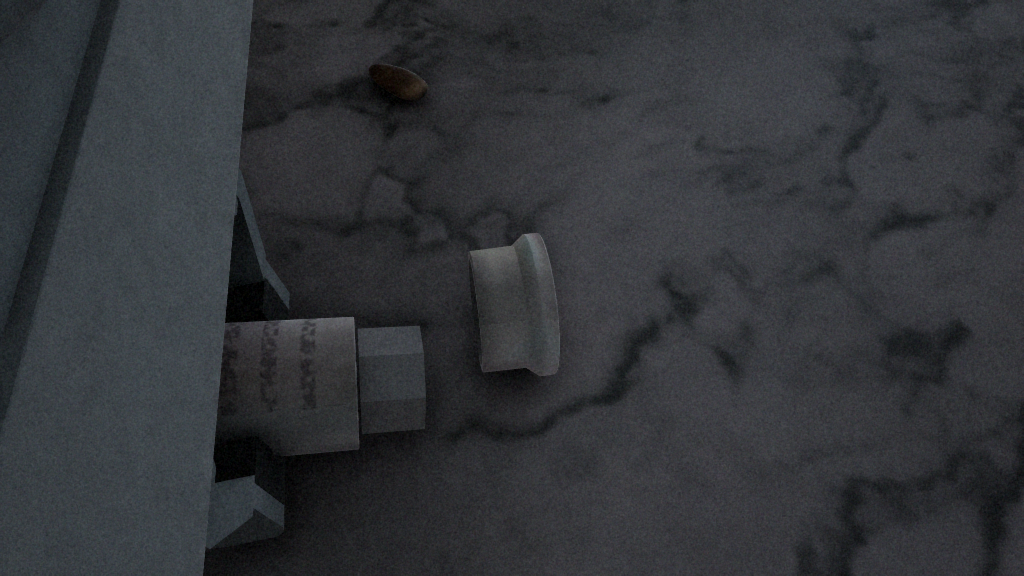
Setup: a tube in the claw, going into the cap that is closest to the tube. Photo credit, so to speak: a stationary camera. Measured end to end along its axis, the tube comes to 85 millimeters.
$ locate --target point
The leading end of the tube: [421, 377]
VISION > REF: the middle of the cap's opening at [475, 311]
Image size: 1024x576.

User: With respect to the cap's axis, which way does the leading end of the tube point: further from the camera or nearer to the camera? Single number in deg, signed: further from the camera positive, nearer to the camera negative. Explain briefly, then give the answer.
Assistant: If it were straight, the tube would be seen about 92° from end-on
It's seen about 85° from end-on
Its back end leans 92 - 85 = 7° nearer to the camera, so its leading end points further from the camera
Final answer: 7
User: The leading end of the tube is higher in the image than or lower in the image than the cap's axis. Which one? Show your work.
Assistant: Leading end at [421, 377], cap at [475, 311]
Gap along the axis ≈ 14.1 mm
Pushed straight in, it lands at [483, 369]
Its miss has a component of 58.3 px toward the bottom of the picture
Scale that way ≈ 4.34 px/mm
Offset = 58.3 / 4.34 = 13.4 mm
Final answer: lower
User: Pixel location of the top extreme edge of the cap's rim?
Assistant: [468, 258]
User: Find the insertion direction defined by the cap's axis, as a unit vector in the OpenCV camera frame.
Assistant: [0.99, -0.11, 0.11]
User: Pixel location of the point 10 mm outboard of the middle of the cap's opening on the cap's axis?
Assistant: [432, 316]
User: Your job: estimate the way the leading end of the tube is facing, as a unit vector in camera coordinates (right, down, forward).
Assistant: [0.97, -0.04, 0.22]
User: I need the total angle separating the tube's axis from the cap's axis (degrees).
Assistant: 8 degrees
